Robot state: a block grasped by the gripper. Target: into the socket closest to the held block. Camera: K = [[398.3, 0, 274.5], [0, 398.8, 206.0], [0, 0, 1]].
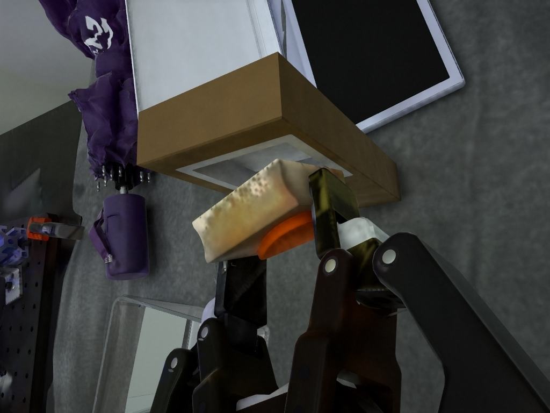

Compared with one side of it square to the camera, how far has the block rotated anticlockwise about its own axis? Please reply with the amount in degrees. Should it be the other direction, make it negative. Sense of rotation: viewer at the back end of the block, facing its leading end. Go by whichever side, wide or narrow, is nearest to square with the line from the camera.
+32

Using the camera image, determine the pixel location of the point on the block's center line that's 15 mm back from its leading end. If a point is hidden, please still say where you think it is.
(284, 226)

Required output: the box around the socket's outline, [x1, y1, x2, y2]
[191, 142, 339, 193]

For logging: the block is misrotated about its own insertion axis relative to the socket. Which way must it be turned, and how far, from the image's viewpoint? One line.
clockwise 6 degrees

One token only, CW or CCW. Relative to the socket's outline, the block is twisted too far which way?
CCW

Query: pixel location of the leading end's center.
(270, 194)

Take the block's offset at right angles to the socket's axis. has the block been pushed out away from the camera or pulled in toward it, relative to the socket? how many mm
pulled in toward the camera, 25.1 mm

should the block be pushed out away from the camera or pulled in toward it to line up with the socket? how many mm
pushed out away from the camera, 25.1 mm

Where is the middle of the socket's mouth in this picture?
(269, 172)

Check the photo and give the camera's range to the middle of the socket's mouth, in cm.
19.8 cm

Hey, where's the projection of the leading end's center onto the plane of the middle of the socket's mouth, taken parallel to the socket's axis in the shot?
(267, 153)

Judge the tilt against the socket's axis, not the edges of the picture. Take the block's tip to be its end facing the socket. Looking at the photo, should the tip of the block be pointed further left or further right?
It should be pointed further right.

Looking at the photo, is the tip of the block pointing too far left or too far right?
It's pointing too far left.

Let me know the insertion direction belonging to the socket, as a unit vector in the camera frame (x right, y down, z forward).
[-0.05, -0.97, 0.24]

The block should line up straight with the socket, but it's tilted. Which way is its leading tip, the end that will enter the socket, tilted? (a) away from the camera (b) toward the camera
a

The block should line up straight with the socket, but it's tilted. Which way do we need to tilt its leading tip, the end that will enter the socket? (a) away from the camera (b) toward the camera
b

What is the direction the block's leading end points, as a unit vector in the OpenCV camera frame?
[-0.39, -0.88, 0.28]

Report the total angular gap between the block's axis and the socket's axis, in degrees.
20
